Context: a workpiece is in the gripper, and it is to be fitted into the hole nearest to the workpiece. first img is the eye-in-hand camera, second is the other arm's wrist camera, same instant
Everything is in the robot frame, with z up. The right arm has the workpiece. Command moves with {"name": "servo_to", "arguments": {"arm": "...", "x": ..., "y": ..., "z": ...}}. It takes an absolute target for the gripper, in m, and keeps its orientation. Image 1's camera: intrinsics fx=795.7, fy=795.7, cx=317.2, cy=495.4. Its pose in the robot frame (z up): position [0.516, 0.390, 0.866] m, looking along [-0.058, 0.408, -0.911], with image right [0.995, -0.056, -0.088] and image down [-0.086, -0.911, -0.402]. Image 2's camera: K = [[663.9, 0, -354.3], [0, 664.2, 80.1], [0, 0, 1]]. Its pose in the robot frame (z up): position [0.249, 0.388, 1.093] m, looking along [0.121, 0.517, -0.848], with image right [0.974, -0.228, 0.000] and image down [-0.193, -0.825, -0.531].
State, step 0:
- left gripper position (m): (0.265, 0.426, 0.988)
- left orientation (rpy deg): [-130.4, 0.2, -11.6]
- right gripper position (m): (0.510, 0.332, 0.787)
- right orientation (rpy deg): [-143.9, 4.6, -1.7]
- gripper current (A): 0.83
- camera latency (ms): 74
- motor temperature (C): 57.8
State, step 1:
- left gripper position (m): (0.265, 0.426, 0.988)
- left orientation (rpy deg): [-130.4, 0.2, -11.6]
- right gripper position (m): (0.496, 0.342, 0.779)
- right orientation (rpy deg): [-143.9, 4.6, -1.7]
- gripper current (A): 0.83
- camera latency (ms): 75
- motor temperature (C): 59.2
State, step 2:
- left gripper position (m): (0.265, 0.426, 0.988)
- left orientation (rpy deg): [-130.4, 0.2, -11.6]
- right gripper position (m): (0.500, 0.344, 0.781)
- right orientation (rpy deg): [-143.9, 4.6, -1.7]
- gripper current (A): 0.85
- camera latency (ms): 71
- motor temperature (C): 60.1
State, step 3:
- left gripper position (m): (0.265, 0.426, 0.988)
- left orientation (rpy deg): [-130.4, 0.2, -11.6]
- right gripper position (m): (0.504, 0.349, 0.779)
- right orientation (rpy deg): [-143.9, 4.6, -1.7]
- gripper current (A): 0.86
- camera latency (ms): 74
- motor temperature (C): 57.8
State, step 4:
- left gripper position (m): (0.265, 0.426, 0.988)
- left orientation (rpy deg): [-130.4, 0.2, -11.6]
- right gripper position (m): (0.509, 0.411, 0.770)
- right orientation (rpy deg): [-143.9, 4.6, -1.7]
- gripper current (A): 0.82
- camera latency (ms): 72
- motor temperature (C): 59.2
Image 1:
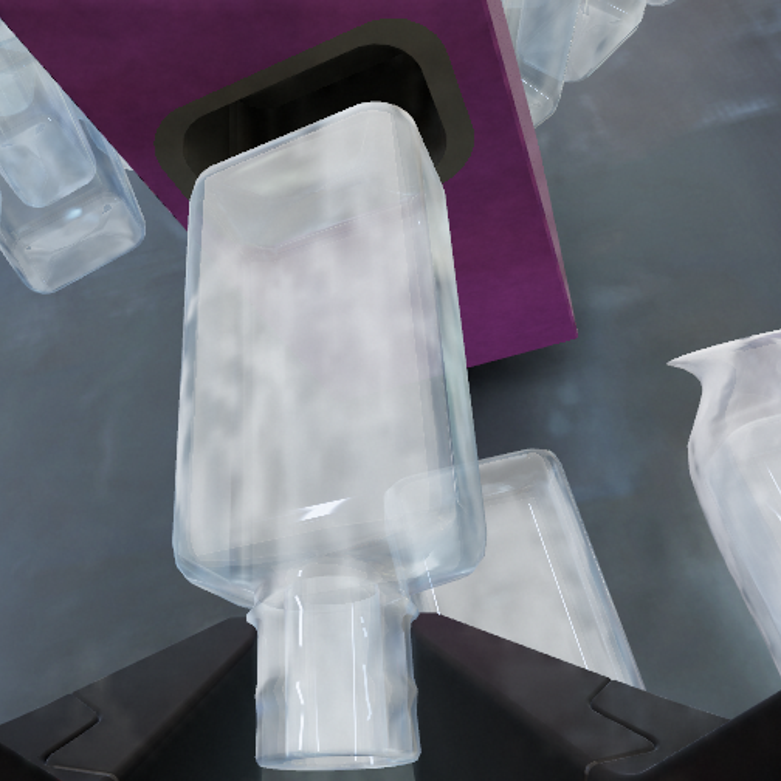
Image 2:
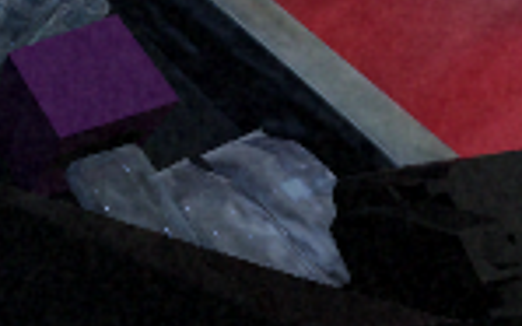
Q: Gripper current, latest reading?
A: 0.82 A

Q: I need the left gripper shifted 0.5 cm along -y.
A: {"name": "servo_to", "arguments": {"arm": "left", "x": 0.265, "y": 0.421, "z": 0.988}}
